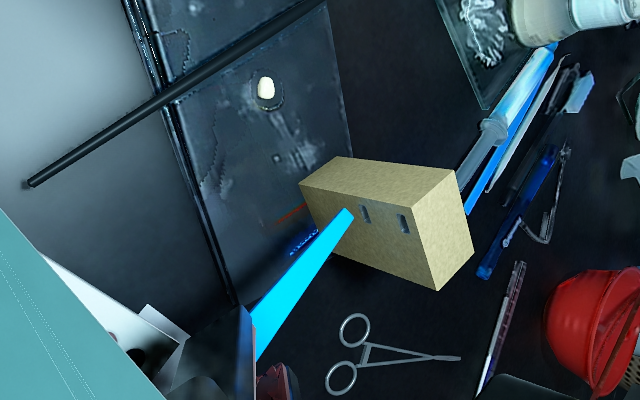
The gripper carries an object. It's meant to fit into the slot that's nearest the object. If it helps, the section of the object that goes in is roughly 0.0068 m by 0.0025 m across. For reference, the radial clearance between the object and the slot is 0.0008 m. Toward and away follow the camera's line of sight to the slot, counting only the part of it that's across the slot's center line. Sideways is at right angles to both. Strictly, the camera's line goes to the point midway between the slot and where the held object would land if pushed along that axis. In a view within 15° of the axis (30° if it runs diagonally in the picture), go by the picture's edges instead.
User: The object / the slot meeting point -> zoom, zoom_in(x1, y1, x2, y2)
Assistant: zoom_in(270, 140, 400, 270)
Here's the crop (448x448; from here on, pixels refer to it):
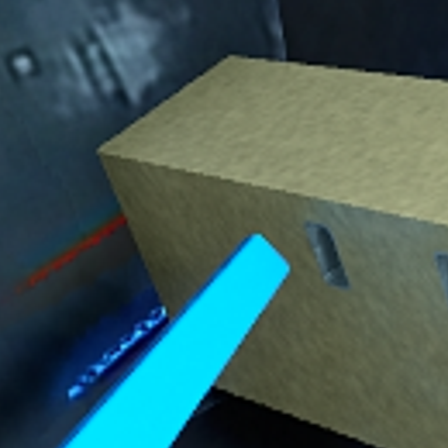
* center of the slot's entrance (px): [327, 256]
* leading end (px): [270, 250]
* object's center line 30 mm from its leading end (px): [140, 417]
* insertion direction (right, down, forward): [0.71, -0.53, 0.47]
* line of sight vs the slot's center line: 59°
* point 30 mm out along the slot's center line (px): [141, 410]
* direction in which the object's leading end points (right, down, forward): [0.47, -0.53, 0.70]
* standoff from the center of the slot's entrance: 6.4 mm
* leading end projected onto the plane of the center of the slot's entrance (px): [308, 220]
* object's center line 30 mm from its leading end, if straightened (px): [74, 408]
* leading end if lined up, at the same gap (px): [289, 287]
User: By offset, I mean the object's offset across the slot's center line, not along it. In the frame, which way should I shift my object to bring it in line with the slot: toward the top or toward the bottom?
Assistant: bottom
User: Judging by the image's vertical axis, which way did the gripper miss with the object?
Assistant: Up
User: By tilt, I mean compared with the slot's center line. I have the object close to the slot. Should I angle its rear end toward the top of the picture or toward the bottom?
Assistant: Top
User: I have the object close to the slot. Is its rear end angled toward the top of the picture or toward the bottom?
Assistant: Bottom
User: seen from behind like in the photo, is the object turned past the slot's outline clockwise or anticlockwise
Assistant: anticlockwise
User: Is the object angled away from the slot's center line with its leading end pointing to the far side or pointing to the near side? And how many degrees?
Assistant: far side, 17°
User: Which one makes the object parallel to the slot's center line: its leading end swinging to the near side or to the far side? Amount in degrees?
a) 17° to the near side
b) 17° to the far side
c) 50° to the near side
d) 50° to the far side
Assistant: a
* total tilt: 19°
